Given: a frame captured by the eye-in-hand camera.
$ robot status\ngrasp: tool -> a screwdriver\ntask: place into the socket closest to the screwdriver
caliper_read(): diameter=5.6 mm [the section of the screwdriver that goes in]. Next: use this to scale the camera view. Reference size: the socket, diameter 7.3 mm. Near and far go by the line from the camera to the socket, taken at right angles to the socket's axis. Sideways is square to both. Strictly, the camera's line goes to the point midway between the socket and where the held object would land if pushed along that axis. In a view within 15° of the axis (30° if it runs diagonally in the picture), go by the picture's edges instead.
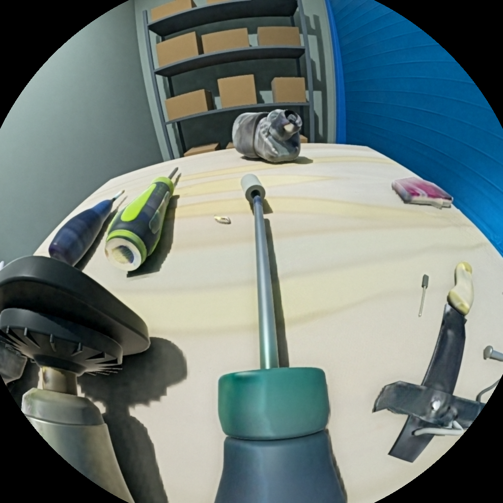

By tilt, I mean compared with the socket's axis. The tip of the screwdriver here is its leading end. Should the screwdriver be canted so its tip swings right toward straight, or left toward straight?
Left
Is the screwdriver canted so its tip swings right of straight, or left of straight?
Right
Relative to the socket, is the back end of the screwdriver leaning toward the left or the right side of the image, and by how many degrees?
Toward the left side, 9 degrees
